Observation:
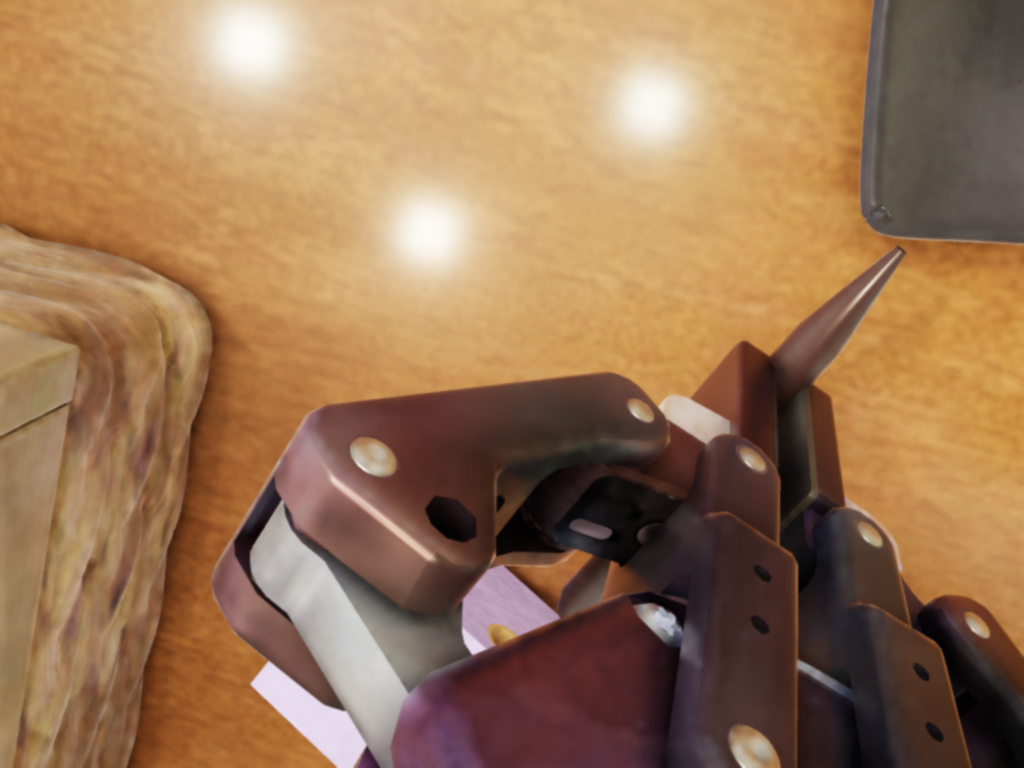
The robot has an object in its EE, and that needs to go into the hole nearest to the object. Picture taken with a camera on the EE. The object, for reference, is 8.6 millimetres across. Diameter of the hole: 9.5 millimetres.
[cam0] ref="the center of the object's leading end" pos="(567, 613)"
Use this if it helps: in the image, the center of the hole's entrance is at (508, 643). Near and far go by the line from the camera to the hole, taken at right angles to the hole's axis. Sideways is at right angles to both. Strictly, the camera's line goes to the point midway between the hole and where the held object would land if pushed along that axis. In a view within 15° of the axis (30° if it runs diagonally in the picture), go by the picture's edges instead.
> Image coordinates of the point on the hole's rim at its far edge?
(514, 635)

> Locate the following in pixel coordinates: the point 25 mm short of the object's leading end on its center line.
(634, 540)

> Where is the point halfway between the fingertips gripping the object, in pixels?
(751, 406)

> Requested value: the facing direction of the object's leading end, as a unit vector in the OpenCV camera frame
[-0.51, 0.69, 0.52]

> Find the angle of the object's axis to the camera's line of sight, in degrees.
51

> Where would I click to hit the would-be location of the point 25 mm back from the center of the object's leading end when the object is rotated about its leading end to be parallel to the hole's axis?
(642, 529)

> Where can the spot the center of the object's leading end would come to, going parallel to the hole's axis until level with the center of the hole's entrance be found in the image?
(518, 667)

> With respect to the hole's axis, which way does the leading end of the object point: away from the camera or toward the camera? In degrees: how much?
15° away

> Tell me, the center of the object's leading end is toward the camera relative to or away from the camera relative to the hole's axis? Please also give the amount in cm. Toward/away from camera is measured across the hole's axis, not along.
0.48 cm toward

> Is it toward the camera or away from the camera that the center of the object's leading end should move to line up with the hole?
Away
